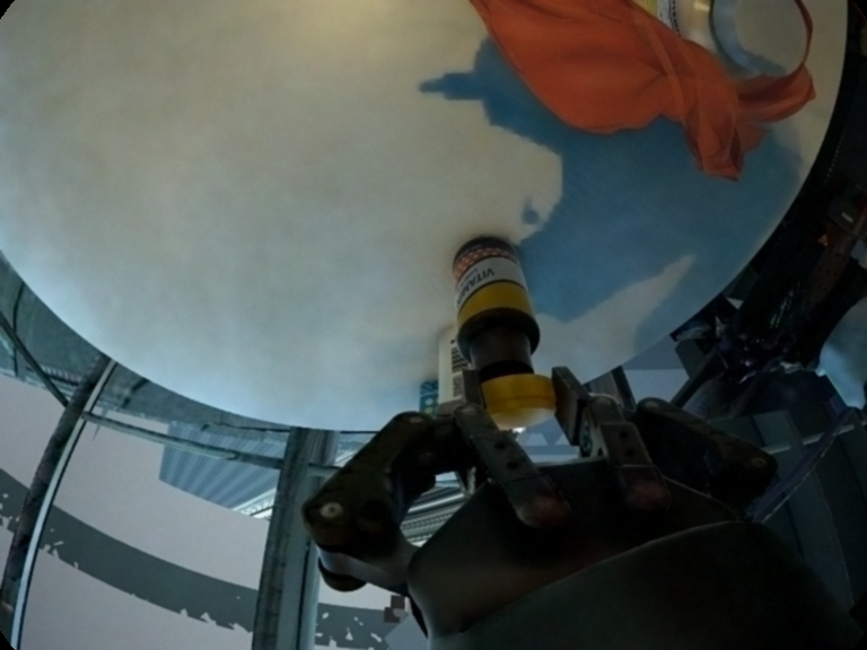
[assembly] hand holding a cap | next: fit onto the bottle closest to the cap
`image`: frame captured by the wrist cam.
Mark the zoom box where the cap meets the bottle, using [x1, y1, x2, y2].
[440, 330, 560, 450]
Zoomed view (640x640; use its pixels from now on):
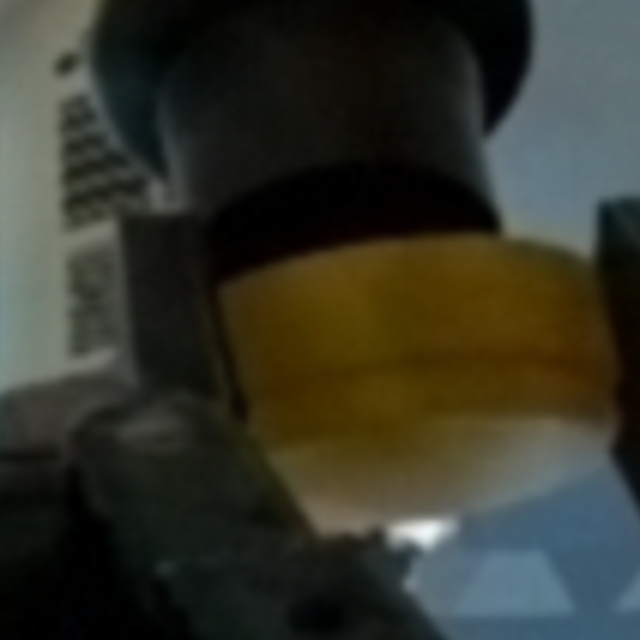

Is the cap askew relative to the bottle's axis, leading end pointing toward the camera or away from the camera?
Toward

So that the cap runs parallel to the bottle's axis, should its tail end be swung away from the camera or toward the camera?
Toward

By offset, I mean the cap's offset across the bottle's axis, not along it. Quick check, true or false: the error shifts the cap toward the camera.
True

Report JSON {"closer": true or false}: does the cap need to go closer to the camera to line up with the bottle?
{"closer": false}

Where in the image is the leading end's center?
(386, 319)

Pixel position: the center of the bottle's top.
(343, 267)

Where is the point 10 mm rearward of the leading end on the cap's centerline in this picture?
(399, 424)

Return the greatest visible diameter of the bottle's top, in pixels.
328

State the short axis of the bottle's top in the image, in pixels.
190

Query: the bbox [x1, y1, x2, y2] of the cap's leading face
[167, 235, 603, 388]

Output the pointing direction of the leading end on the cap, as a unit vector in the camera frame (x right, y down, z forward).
[-0.04, -0.86, 0.50]

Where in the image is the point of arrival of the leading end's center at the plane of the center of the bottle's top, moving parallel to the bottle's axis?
(372, 229)

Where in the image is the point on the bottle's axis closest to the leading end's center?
(355, 356)
